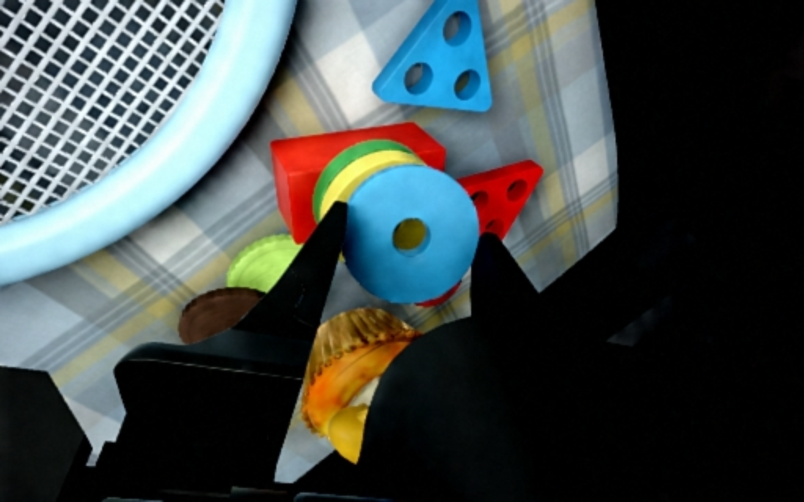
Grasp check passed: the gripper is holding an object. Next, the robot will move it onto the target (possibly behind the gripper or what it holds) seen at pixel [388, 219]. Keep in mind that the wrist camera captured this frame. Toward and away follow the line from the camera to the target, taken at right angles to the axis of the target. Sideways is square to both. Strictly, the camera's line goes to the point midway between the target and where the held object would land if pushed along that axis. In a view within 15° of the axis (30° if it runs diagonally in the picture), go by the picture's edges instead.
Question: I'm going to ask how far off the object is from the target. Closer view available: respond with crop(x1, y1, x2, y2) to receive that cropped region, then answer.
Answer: crop(310, 110, 540, 340)
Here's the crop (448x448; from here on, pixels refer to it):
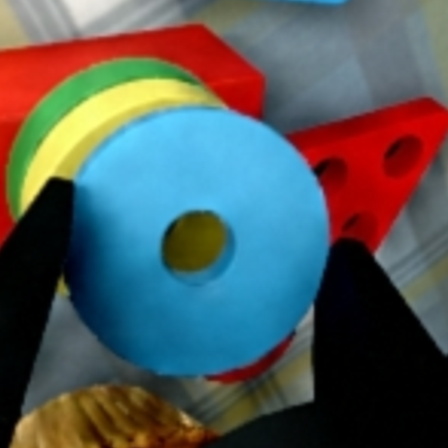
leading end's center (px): x=190, y=237
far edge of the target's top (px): x=210, y=283
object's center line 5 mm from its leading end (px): x=195, y=244
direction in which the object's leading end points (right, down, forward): [-0.16, -0.25, 0.96]
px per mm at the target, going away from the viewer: 4.4
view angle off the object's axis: 15.8°
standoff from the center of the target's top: 10.5 mm
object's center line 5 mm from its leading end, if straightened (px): x=203, y=253
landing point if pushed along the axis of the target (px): x=165, y=206
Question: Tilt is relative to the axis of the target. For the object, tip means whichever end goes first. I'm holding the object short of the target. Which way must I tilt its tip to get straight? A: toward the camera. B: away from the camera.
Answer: A
